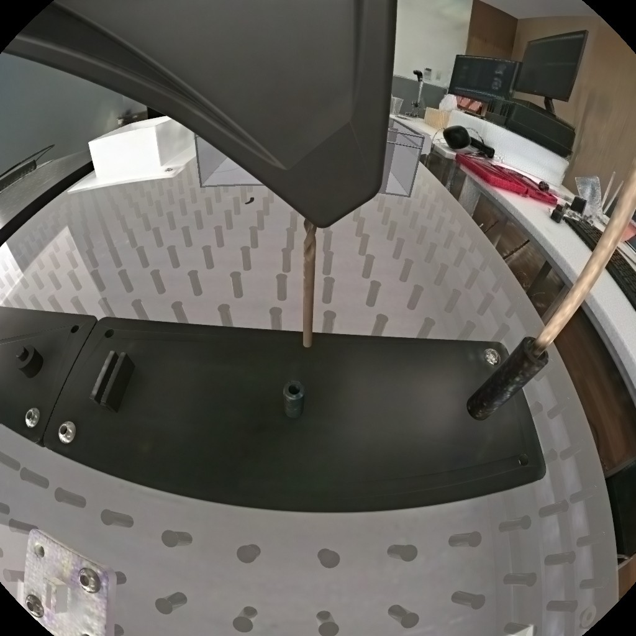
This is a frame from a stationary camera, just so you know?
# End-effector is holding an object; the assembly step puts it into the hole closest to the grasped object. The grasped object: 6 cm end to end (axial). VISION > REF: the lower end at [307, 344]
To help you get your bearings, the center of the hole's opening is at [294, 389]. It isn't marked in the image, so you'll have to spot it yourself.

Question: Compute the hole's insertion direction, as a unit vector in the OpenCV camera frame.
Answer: [-0.07, 0.67, 0.74]
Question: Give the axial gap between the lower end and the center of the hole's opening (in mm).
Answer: 15.7 mm
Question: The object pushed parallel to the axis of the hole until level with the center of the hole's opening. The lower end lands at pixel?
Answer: [305, 375]
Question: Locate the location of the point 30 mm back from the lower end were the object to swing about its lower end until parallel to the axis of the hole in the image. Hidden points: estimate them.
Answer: [315, 246]
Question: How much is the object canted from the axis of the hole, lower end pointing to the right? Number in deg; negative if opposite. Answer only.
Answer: 2
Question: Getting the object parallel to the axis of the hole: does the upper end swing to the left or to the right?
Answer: right
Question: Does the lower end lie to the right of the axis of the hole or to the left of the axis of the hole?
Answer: right
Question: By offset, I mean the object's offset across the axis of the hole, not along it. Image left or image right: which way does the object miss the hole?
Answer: Image right
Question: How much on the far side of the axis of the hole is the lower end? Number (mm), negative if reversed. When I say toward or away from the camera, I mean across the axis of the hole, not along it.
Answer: 5.1
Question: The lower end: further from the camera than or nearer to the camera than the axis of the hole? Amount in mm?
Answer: further, 5.1 mm
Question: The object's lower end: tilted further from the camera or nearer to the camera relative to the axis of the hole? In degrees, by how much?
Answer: further, 2°
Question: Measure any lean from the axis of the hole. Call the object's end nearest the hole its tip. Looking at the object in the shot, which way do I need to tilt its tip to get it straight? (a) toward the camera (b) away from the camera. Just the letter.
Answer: a
